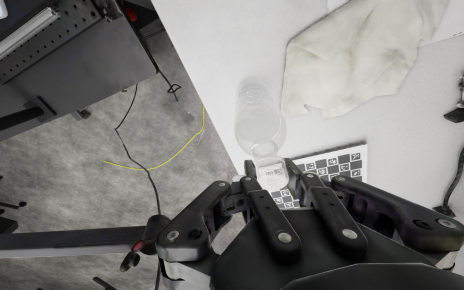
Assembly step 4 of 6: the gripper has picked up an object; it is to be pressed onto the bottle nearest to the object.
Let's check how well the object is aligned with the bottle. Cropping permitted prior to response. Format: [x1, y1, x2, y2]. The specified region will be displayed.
[210, 100, 310, 200]
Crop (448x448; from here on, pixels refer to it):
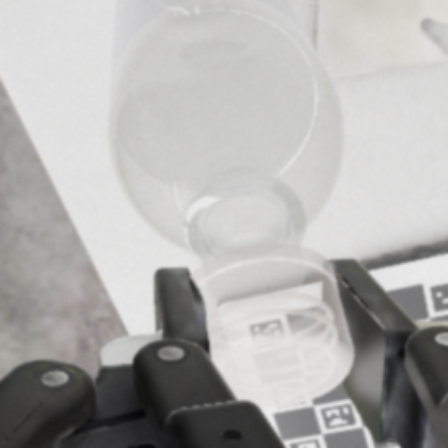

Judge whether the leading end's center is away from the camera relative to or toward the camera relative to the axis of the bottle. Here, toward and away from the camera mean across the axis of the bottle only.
toward

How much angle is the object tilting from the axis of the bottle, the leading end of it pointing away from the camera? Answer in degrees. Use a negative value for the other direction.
-19

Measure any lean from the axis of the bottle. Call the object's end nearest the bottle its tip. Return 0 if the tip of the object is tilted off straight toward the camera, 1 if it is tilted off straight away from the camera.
0
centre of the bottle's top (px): [245, 230]
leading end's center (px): [258, 289]
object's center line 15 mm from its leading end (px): [271, 353]
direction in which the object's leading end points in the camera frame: [-0.03, -0.75, 0.66]
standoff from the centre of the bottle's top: 38.9 mm
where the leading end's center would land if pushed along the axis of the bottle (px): [237, 195]
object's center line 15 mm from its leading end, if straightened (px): [269, 337]
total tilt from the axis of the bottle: 19°
